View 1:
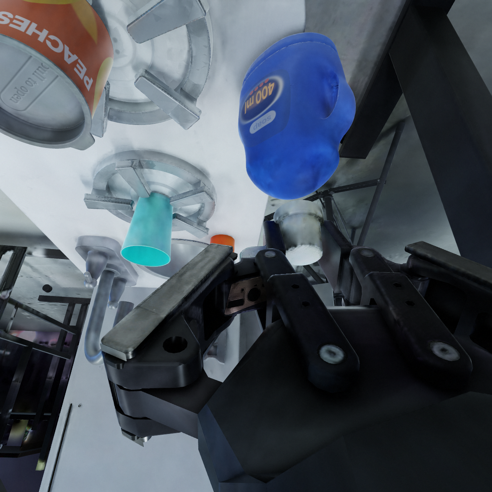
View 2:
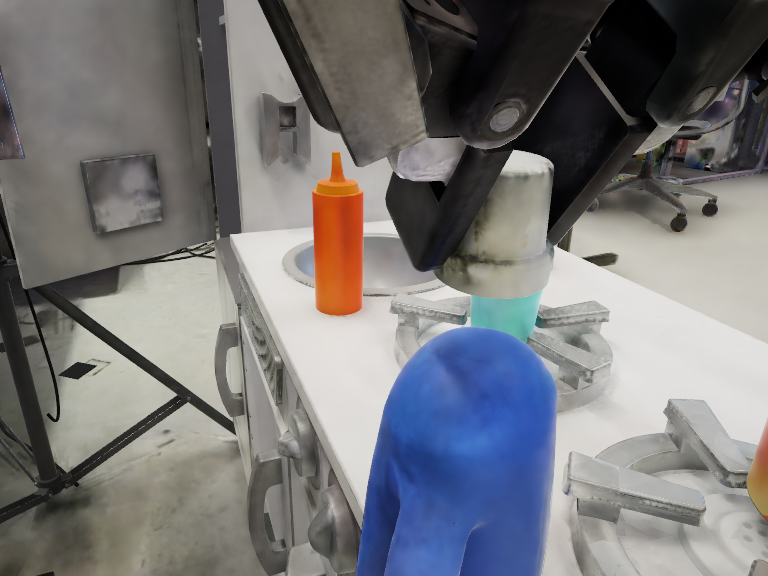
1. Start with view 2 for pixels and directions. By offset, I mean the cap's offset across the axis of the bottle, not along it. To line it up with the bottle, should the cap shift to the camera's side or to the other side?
the other side
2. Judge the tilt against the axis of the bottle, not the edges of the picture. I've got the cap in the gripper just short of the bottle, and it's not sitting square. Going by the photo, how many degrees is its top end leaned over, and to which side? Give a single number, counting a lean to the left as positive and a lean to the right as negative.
-2°
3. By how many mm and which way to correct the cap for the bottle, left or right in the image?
1.4 mm left
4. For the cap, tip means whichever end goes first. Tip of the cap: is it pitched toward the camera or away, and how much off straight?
Away, 6°
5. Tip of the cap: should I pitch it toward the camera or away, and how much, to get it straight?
Toward, 6°
